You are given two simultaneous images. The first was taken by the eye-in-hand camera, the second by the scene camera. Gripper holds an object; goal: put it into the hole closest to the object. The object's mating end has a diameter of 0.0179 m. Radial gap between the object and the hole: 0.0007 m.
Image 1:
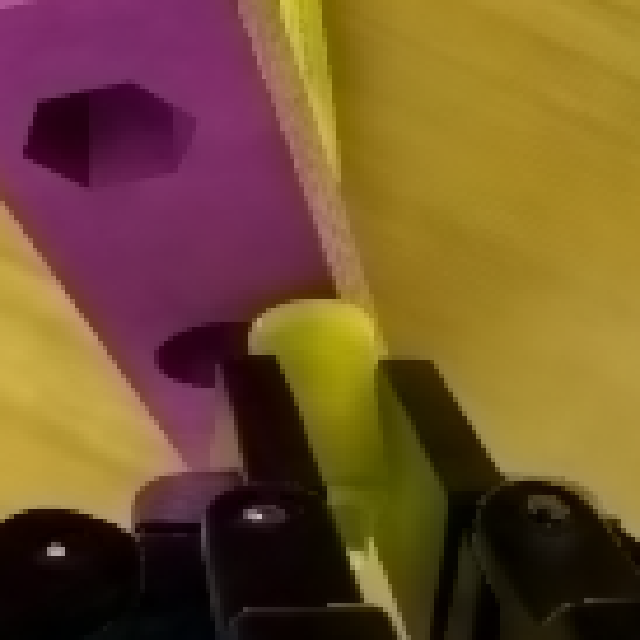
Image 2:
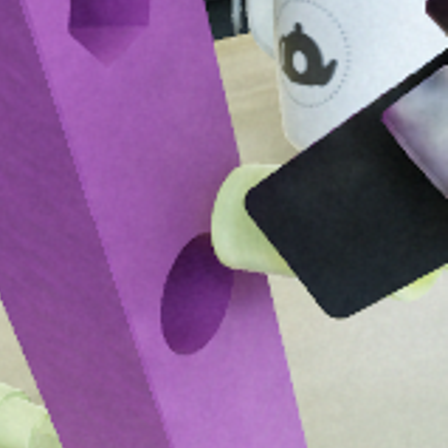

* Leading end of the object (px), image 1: (310, 331)
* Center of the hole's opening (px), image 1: (226, 356)
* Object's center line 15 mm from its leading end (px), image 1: (319, 435)
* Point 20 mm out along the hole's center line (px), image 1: (234, 496)
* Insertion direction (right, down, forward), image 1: [0.00, -0.90, 0.44]
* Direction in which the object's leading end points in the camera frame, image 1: [0.01, -0.87, 0.49]
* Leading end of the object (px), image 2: (241, 216)
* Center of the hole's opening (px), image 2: (198, 294)
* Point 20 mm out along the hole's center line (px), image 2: (330, 321)
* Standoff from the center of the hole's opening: 1 mm
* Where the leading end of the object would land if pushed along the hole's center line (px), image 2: (233, 215)
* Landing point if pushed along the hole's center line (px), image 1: (309, 322)
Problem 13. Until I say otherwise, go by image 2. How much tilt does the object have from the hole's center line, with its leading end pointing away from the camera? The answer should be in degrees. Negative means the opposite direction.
2
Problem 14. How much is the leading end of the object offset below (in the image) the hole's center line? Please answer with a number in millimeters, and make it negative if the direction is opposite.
-13
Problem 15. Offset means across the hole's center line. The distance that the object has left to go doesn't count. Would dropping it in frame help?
Yes
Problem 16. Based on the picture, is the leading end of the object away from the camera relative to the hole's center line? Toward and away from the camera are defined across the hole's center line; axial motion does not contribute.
Yes
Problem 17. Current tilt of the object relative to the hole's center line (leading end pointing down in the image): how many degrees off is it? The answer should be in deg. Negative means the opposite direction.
2
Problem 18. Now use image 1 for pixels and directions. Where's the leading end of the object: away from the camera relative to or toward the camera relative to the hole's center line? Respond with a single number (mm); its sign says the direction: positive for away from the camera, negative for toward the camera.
-8
